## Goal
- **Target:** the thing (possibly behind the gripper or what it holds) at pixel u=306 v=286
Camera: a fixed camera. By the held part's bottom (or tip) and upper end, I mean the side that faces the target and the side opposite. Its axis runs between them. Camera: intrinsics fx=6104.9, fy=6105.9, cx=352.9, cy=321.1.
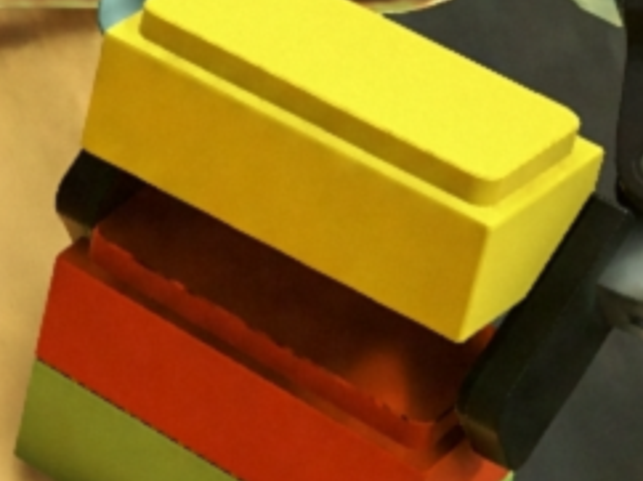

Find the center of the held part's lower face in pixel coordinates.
(326, 206)

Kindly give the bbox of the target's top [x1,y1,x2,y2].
[83, 147, 529, 432]

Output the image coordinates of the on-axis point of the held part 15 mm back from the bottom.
(349, 114)

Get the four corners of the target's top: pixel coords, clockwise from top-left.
(83, 230), (191, 147), (529, 343), (426, 432)

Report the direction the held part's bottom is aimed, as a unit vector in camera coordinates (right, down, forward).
[-0.21, 0.83, 0.52]

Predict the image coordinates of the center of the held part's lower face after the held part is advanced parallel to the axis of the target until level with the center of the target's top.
(306, 286)

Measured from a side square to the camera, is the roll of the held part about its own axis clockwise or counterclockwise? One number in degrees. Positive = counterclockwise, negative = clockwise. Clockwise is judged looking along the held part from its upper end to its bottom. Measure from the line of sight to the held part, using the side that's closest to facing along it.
-25

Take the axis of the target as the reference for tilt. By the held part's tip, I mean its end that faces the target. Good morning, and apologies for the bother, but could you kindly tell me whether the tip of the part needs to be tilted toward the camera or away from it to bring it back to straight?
Away

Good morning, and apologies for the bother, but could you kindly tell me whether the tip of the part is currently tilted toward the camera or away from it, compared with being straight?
Toward
